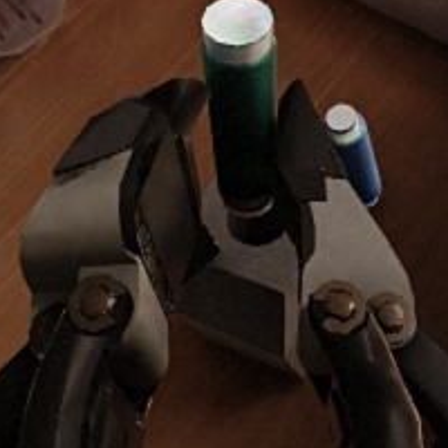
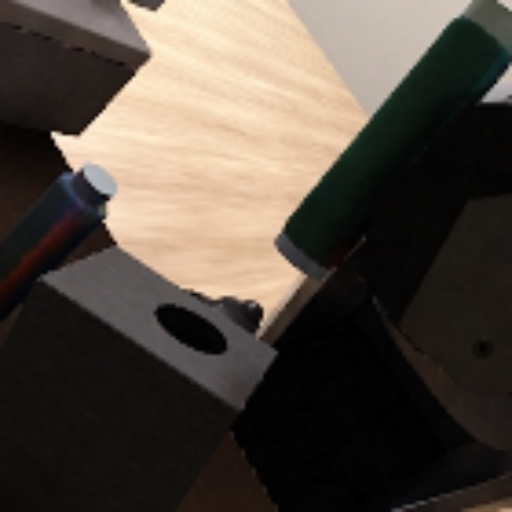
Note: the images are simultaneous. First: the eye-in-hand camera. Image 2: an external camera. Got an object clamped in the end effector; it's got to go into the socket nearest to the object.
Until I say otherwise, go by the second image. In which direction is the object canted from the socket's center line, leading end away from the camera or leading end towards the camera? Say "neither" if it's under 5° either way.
neither

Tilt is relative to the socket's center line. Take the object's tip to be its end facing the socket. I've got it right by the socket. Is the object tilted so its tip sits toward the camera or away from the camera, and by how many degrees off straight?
Tip toward the camera, 3°

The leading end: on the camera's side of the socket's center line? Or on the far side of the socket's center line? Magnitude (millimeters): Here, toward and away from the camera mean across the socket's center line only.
2.7 mm to the far side

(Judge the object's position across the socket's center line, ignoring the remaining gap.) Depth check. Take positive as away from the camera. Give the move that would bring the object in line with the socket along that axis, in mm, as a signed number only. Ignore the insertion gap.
-2.7

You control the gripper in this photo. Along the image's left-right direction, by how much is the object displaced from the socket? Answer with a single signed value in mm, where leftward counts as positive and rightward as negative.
-12.5 mm

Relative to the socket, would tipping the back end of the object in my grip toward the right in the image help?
No

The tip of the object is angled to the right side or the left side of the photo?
It is angled to the left side.
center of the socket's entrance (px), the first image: [257, 220]
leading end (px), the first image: [247, 196]
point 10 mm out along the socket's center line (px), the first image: [256, 199]
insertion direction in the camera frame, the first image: [0.00, 0.78, 0.63]
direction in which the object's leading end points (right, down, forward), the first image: [0.00, 0.68, 0.74]
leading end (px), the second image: [297, 261]
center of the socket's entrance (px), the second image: [192, 328]
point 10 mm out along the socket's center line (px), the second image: [212, 295]
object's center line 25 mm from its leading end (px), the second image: [369, 176]
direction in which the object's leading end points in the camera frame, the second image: [-0.63, 0.73, 0.26]
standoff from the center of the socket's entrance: 27.0 mm
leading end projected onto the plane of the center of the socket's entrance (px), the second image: [239, 352]
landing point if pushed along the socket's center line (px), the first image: [250, 254]

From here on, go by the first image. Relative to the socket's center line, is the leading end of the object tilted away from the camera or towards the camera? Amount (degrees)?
8° away

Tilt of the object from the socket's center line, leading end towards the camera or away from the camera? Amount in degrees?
8° away
